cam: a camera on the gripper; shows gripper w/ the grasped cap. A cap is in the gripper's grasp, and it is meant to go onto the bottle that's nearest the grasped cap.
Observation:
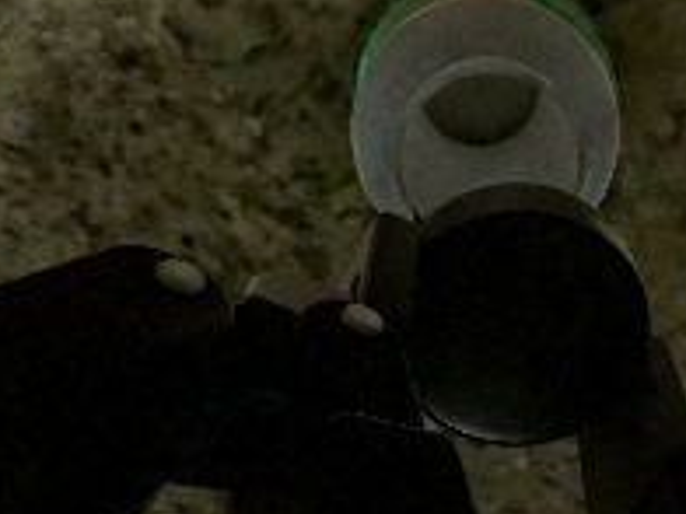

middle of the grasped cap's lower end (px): (515, 299)
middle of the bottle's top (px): (490, 164)
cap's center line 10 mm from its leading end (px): (517, 328)
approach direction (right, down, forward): [-0.05, -0.39, 0.92]
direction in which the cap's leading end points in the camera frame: [-0.04, -0.50, 0.87]
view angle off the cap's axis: 26.3 deg

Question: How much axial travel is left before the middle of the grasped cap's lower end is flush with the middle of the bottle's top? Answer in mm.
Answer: Unclear when looking along the axis: roughly 1 to 18 mm. A side view would help.
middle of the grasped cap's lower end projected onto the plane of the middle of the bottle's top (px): (511, 277)

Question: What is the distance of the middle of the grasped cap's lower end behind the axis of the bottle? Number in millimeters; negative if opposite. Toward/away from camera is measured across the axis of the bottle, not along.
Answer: +20

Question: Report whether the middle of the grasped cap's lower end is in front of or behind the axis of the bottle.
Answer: behind

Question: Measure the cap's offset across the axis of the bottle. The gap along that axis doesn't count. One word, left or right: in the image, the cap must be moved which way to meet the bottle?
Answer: left

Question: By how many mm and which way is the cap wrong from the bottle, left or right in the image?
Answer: 1 mm right
